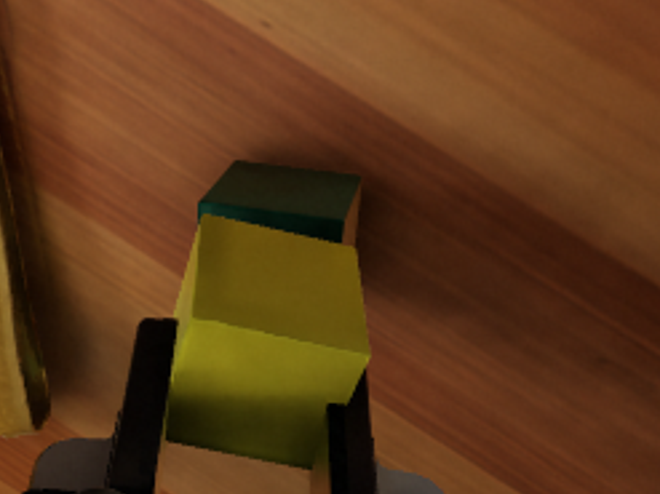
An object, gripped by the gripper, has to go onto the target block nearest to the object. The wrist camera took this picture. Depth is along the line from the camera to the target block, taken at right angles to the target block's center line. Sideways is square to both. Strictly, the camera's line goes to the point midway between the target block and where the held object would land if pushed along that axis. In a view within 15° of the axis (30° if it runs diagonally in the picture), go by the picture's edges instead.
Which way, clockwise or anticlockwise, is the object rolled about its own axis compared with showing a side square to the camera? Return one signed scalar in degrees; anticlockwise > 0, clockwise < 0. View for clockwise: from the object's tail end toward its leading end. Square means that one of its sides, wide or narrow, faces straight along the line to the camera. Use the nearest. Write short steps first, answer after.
Across its leading end, its midline runs from (184, 272) to (332, 305)
Square to the camera, that would run from (183, 287) to (335, 290)
So it's rolled about 15° clockwise
Answer: -15
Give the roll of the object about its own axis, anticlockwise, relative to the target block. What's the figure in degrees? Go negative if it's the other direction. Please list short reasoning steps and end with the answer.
Across its leading end, its midline runs from (184, 272) to (332, 305)
Matched to the target block, that would run from (183, 286) to (335, 291)
So it's rolled about 13° clockwise
Answer: -13
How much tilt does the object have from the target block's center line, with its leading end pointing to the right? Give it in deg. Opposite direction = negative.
-17
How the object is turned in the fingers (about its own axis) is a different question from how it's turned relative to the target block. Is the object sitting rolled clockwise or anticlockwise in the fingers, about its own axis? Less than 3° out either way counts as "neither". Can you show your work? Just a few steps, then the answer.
Across its leading end, its midline runs from (184, 272) to (332, 305)
Square in the fingers, that would run from (183, 281) to (335, 296)
So it's rolled about 9° clockwise
Answer: clockwise
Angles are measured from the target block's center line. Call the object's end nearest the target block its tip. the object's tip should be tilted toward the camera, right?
no
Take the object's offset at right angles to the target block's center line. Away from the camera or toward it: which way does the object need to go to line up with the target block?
away
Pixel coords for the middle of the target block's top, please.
(264, 278)
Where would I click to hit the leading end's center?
(259, 289)
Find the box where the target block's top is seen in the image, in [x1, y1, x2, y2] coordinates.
[192, 200, 345, 355]
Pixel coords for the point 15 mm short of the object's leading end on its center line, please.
(258, 342)
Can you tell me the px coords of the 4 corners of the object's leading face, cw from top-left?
(202, 211), (357, 246), (309, 358), (169, 328)
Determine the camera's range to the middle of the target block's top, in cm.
17.7 cm
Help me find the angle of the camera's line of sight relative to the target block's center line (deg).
28
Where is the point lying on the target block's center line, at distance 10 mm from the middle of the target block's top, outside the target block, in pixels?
(253, 300)
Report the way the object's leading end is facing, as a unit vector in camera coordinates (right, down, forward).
[0.05, -0.58, 0.81]
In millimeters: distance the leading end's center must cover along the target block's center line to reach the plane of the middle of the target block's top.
7.9 mm
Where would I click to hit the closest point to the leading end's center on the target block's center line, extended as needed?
(255, 295)
